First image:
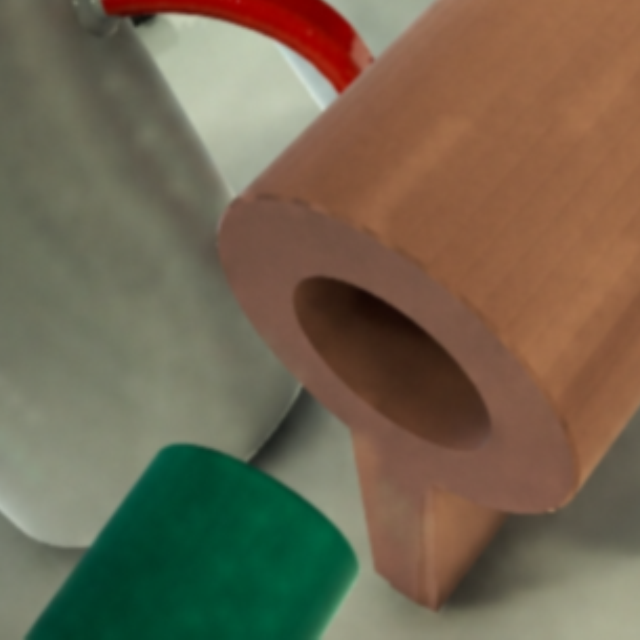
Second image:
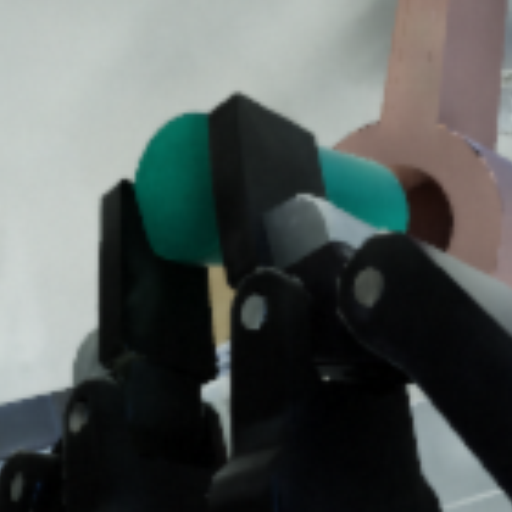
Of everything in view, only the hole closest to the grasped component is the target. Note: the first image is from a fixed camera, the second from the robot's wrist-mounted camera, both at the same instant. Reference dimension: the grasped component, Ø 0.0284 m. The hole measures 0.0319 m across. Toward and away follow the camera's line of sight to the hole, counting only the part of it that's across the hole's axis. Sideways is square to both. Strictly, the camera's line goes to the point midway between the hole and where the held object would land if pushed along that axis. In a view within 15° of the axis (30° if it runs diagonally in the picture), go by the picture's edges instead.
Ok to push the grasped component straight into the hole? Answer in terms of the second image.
No. Swing the grasped component's tail end 7.1° closer to the camera, pivoting on its leading end. Then push it straight in.
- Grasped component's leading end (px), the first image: (261,511)
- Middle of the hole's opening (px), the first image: (390,366)
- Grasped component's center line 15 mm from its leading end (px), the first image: (190,618)
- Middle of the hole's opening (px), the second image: (395,222)
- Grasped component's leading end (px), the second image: (357,217)
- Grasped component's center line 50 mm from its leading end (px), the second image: (221,192)
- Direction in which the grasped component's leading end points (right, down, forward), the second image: [0.62, 0.16, 0.76]
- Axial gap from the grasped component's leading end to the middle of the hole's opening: 25.1 mm
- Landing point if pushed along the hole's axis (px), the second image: (396,224)
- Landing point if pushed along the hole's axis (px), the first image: (388,363)
